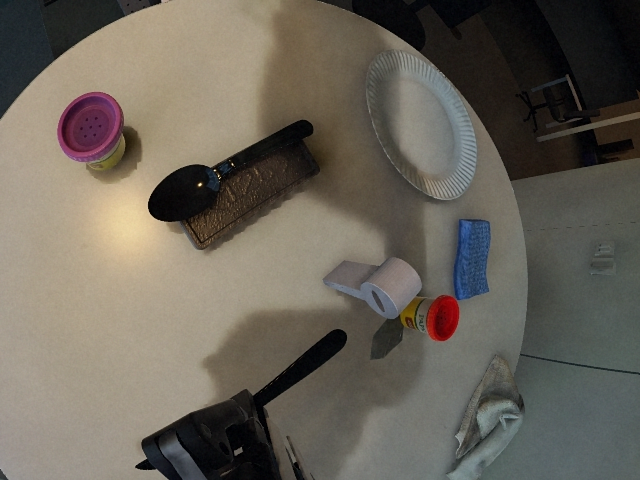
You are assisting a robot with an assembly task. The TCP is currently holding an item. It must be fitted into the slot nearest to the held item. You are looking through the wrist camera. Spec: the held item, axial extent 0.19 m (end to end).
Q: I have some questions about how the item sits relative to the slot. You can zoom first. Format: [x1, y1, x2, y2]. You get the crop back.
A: [240, 230, 400, 390]
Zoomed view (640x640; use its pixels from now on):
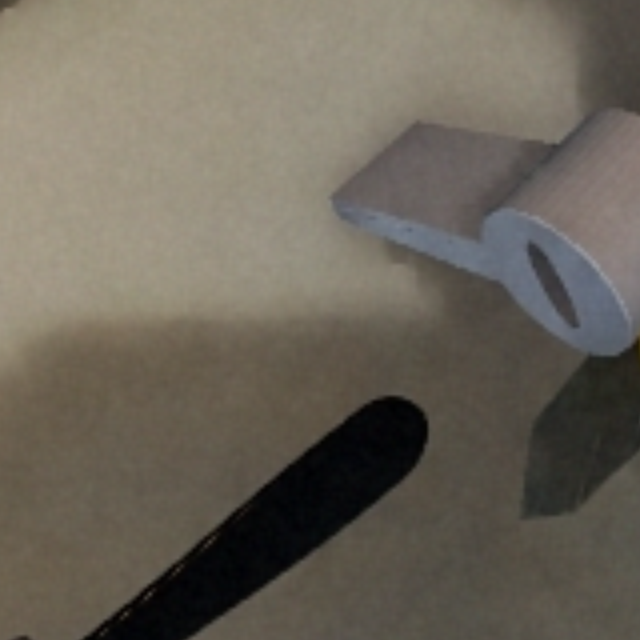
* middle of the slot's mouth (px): [552, 285]
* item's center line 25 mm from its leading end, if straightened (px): [323, 505]
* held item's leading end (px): [422, 412]
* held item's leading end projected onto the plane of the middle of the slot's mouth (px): [546, 289]
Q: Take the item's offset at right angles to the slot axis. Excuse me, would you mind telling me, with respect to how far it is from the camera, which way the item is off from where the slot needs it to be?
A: Too far from the camera
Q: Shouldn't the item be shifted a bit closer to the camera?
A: Yes
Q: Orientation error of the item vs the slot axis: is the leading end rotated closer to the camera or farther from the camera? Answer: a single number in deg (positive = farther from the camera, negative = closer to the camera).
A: 0
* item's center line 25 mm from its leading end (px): [317, 497]
